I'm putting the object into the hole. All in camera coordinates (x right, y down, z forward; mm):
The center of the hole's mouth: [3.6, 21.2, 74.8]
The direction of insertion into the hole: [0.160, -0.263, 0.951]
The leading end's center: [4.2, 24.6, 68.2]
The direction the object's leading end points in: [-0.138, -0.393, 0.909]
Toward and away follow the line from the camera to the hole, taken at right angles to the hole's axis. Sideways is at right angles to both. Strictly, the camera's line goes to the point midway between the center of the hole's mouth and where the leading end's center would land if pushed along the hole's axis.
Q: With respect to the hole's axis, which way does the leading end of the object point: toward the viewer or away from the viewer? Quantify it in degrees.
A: Toward, 6°
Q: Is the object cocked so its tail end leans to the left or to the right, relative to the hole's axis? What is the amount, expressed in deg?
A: Right, 18°
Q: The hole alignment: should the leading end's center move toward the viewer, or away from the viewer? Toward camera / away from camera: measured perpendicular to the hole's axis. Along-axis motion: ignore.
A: Toward
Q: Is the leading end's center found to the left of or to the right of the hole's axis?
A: Right
